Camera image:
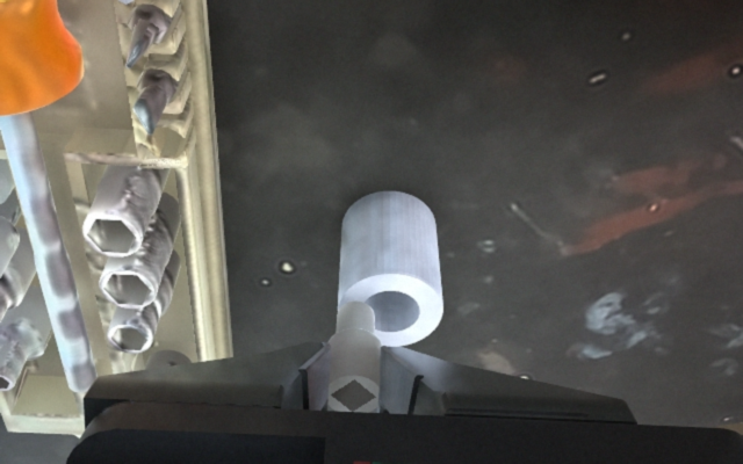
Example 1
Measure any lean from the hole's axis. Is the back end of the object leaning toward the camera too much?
Yes
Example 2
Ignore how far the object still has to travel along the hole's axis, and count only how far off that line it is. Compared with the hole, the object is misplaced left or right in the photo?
Left
